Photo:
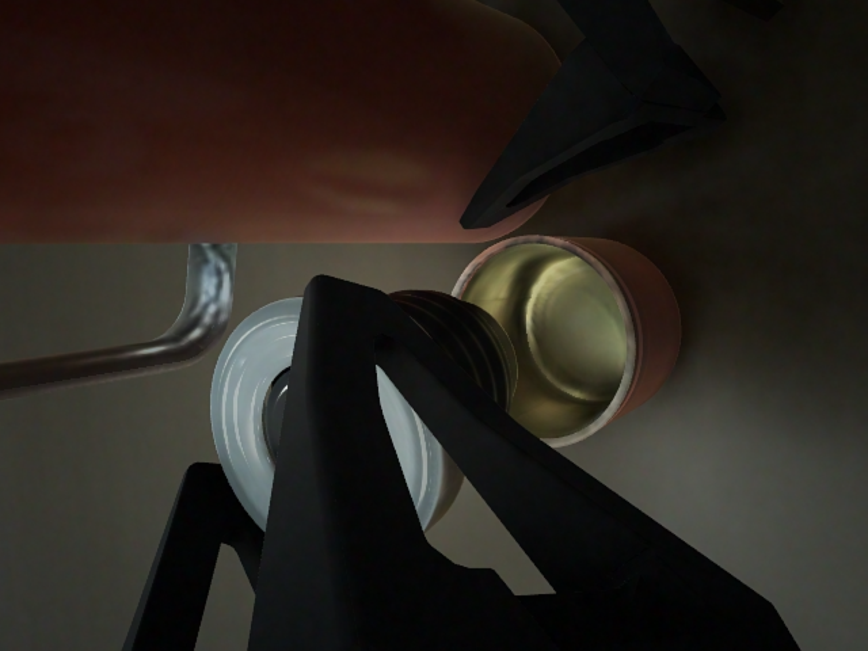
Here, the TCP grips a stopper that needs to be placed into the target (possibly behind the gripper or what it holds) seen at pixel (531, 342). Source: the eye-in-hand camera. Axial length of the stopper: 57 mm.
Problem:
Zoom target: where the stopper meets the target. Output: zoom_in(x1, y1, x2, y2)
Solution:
zoom_in(240, 140, 750, 650)
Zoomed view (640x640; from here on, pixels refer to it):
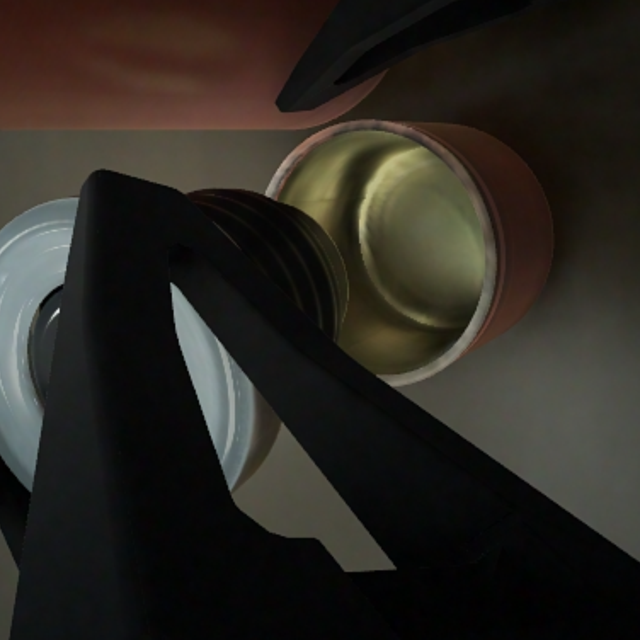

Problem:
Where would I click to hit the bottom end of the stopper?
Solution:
(273, 281)

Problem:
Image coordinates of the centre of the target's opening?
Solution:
(365, 255)

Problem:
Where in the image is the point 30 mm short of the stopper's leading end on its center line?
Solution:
(190, 324)

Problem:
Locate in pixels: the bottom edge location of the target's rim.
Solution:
(396, 376)

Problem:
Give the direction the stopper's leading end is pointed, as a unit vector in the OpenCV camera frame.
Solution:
[0.49, -0.20, 0.85]

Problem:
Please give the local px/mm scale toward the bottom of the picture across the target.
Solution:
4.2

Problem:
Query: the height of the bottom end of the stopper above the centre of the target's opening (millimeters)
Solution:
47 mm

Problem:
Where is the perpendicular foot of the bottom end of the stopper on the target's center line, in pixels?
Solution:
(251, 283)

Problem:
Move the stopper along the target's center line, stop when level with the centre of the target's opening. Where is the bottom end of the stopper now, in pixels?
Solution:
(385, 253)

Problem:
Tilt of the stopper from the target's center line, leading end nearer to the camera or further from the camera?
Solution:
Further

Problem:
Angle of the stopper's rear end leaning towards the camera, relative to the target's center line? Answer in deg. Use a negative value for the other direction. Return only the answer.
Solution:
+4

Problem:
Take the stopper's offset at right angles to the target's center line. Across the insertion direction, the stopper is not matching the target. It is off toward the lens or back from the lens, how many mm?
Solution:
Toward the lens, 5 mm.

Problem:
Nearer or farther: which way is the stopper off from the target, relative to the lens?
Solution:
Nearer
